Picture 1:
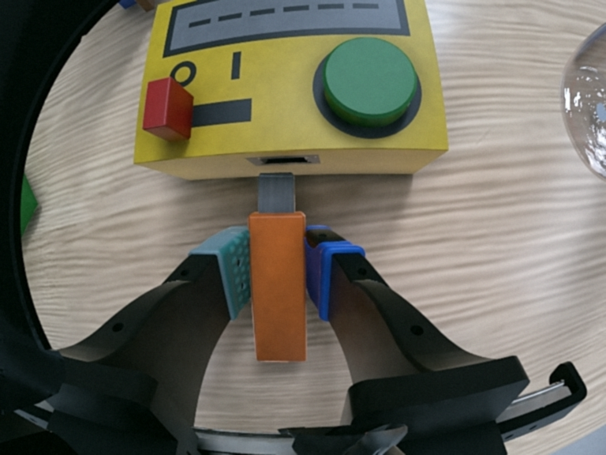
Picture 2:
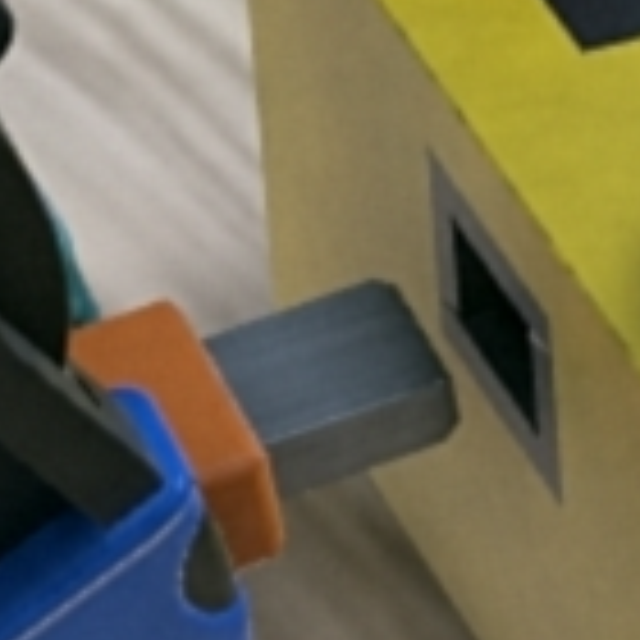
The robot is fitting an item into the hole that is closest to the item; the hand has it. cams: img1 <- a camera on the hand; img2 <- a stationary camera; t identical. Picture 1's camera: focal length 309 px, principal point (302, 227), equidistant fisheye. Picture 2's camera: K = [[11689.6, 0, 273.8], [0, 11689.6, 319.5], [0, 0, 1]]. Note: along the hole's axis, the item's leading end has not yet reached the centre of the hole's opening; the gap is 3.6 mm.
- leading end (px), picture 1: (276, 172)
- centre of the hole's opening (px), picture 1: (284, 160)
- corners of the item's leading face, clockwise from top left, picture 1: (257, 172), (293, 172), (294, 172), (259, 173)
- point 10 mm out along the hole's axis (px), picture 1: (284, 189)
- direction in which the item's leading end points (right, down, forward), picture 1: [-0.01, -0.99, -0.14]
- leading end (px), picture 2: (429, 352)
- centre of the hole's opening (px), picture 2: (494, 325)
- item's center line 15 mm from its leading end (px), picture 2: (219, 427)
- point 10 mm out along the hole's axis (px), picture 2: (352, 360)
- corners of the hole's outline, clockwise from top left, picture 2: (453, 222), (529, 330), (536, 429), (461, 320)
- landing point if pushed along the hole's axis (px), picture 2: (480, 339)
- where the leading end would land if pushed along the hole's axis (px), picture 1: (276, 162)
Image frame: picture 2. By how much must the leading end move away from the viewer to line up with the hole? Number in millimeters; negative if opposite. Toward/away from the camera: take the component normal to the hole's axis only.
-5
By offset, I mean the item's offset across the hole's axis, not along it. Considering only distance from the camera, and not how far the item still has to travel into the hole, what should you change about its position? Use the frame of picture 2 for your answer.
Move it closer to the camera
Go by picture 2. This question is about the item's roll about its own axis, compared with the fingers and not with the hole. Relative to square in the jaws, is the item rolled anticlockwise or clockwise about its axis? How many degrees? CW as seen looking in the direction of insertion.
anticlockwise, 2°
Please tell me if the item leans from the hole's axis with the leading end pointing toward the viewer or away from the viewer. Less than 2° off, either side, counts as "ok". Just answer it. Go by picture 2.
toward
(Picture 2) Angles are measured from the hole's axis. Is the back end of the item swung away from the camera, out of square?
Yes
